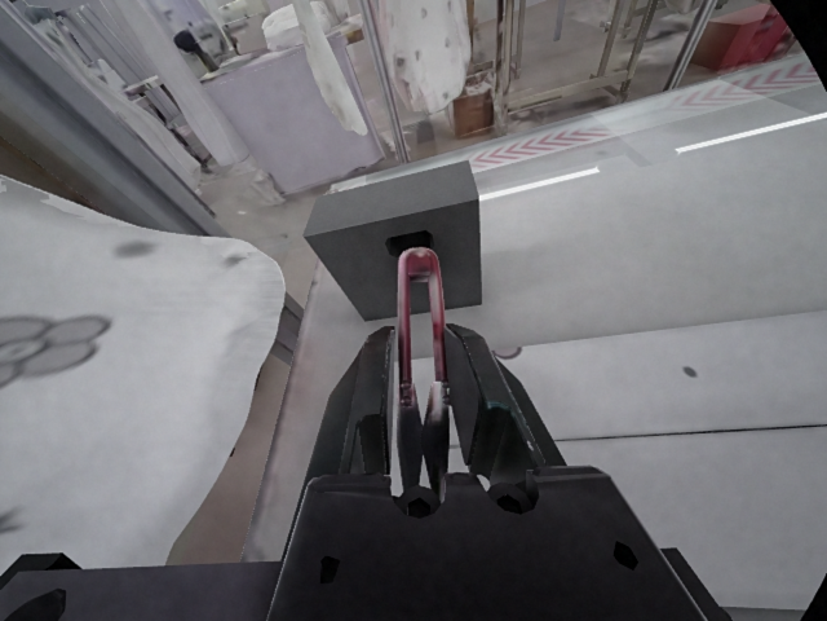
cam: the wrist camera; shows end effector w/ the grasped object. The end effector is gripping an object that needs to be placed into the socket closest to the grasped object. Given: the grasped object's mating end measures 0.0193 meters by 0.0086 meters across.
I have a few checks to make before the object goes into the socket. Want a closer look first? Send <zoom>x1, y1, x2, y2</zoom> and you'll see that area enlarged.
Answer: <zoom>330, 160, 550, 380</zoom>
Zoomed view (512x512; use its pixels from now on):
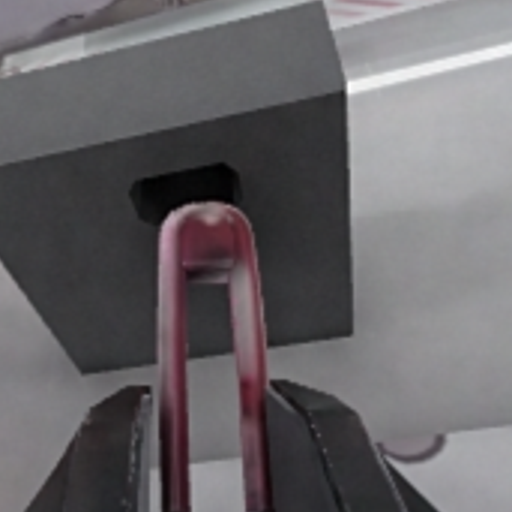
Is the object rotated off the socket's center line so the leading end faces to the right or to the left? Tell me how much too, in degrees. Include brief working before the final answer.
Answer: Leading end at [205, 209]
50 mm back along its center line: [214, 444]
If it were straight, that would be at [212, 422]
The difference has a component of 2.7 px to the right
At about 5.97 px/mm, that's 2.7 / 5.97 = 0.5 mm
Its tail end leans asin(0.5 / 50) = 1° that way, so its leading end points to the left
So: left, 1°
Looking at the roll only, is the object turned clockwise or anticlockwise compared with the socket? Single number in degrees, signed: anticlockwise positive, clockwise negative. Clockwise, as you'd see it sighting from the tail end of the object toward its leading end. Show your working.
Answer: Across its leading end, its midline runs from [178, 209] to [232, 208]
Matched to the socket, that would run from [179, 213] to [232, 204]
So it's rolled about 13° clockwise
So: -13
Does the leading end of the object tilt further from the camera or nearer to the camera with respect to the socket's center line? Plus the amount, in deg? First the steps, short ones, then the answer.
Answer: If it were straight, the object would be seen about 42° from end-on
It's seen about 53° from end-on
Its tail end leans 53 - 42 = 11° further from the camera, so its leading end points nearer to the camera
So: nearer, 11°
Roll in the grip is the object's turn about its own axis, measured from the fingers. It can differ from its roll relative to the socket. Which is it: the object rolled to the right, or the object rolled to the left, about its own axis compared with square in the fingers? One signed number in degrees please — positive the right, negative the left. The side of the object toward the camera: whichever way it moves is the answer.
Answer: -1
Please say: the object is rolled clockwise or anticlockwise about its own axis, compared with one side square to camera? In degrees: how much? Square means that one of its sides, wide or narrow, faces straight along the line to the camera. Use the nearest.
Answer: clockwise, 3°
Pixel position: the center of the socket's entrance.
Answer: [186, 195]
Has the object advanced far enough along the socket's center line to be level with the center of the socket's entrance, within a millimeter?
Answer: no
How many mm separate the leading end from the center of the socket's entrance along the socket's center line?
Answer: 7.6 mm
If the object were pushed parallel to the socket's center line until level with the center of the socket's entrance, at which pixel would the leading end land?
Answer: [204, 185]
